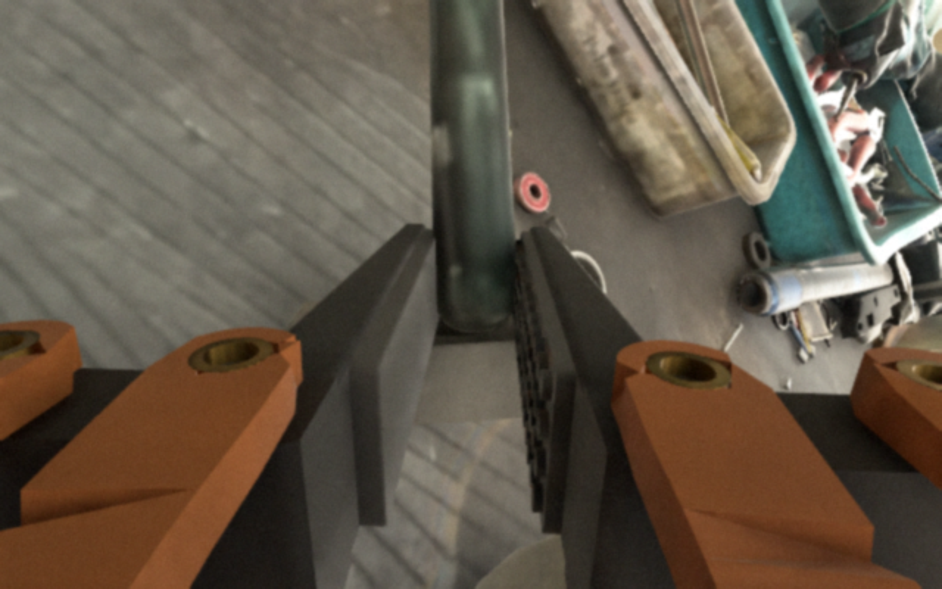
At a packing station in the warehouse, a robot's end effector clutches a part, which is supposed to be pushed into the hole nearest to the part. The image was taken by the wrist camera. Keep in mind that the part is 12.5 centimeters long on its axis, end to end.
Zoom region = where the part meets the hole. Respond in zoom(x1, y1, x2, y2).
zoom(230, 0, 760, 530)
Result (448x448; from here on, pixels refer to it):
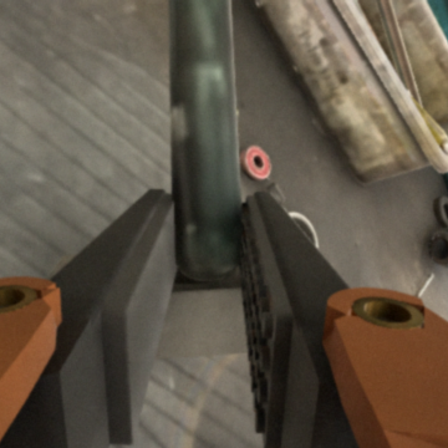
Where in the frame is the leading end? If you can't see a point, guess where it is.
[209, 278]
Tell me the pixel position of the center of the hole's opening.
[194, 271]
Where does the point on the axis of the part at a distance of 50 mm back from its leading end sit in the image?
[196, 68]
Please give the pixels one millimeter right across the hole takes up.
3.6
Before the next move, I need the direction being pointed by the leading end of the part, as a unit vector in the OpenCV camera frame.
[0.06, 0.92, 0.38]
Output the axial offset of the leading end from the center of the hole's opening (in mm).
1.3 mm
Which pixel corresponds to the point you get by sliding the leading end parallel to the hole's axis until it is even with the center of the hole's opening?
[209, 282]
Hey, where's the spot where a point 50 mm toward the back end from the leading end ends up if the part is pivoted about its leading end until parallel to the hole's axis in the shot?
[199, 68]
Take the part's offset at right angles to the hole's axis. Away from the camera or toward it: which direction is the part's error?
Toward the camera.
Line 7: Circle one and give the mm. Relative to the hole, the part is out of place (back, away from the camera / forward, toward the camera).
Forward, toward the camera, 8.5 mm
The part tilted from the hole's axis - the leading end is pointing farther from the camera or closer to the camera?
farther
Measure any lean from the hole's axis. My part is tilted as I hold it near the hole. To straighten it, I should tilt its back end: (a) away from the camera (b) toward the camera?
a
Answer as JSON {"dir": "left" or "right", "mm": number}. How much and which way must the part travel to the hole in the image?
{"dir": "left", "mm": 4.0}
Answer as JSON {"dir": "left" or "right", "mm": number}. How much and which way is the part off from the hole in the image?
{"dir": "right", "mm": 4.0}
